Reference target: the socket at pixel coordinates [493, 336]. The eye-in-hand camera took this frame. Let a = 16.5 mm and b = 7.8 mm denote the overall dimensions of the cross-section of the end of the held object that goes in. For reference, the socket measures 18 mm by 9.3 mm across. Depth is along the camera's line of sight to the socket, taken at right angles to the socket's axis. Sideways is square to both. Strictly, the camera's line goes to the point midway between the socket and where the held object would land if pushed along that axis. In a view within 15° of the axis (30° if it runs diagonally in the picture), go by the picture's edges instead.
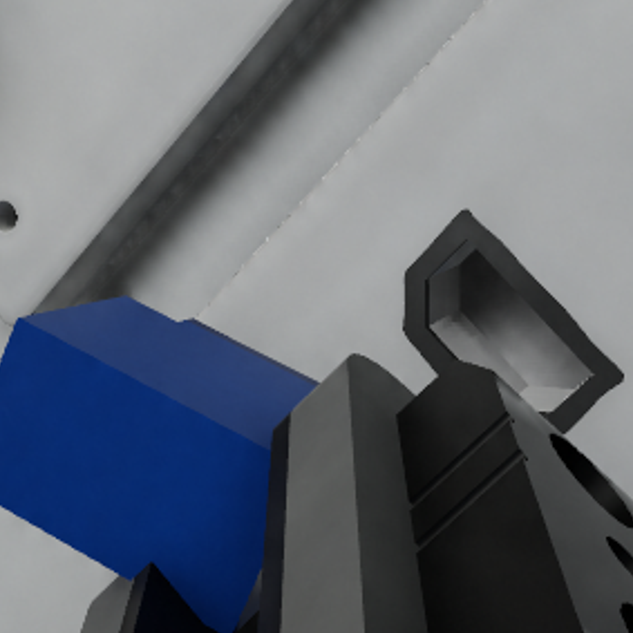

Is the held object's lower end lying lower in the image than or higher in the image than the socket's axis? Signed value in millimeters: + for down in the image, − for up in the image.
-5.4
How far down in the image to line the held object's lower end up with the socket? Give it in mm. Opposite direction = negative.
5.4
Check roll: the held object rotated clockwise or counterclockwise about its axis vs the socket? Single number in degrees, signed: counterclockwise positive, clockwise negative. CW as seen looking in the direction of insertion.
22
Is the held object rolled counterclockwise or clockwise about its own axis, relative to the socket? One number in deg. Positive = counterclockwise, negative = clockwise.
22
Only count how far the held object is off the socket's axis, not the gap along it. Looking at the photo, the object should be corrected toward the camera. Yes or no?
Yes
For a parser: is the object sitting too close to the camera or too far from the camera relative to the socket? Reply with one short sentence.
It is too far from the camera.
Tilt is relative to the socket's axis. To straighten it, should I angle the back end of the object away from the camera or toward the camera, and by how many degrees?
Away from the camera, 9 degrees
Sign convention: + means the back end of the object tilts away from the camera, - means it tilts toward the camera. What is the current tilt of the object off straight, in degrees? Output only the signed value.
-9
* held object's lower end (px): x=259, y=403
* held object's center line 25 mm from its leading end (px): x=126, y=471
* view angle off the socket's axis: 20°
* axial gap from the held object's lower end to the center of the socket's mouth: 31.5 mm
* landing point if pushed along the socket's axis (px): x=397, y=331
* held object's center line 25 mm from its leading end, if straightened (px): x=77, y=497
